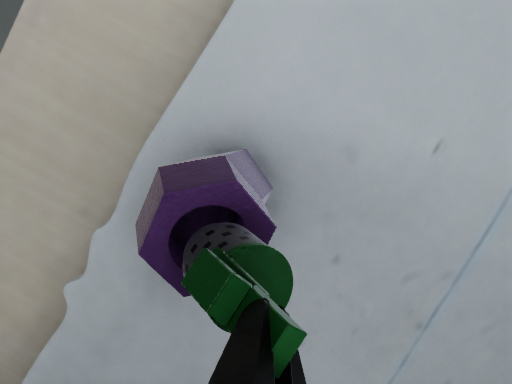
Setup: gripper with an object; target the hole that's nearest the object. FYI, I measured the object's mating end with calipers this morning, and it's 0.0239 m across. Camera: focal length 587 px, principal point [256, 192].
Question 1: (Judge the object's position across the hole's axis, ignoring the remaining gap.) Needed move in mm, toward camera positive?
2 mm

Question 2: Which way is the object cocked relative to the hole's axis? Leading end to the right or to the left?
left

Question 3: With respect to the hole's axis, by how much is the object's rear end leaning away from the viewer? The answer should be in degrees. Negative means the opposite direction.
-7

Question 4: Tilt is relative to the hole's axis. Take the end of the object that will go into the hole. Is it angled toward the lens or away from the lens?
Away from the lens

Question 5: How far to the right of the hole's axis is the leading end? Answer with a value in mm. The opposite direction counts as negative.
0

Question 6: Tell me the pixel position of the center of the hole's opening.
[209, 241]

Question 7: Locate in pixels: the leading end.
[214, 254]

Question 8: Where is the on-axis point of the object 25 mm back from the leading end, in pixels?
[247, 287]

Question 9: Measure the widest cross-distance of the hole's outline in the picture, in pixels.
82

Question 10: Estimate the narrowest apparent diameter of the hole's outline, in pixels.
69

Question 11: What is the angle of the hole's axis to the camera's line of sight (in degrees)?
32

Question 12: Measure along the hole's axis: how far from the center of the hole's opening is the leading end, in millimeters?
5 mm

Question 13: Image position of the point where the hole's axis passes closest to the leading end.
[211, 249]

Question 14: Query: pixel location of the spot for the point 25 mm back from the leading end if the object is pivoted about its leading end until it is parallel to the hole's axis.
[230, 304]

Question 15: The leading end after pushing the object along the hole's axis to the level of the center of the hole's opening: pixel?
[212, 246]

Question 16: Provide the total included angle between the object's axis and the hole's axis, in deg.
14
